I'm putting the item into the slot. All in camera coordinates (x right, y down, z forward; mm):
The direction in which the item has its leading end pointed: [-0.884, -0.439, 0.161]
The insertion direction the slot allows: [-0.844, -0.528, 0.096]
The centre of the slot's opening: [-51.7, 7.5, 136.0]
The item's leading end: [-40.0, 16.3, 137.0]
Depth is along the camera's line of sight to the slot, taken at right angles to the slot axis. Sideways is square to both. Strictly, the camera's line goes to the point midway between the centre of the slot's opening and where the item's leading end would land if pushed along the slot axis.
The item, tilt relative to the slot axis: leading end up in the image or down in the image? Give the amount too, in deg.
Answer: down, 4 deg
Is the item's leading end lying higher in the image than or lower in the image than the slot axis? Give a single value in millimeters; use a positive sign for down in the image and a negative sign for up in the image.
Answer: 1
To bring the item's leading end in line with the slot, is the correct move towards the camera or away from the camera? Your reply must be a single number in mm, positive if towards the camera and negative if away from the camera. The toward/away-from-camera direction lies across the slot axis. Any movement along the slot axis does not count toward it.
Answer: 3
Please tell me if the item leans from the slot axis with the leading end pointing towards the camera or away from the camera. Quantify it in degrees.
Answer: away, 5 deg
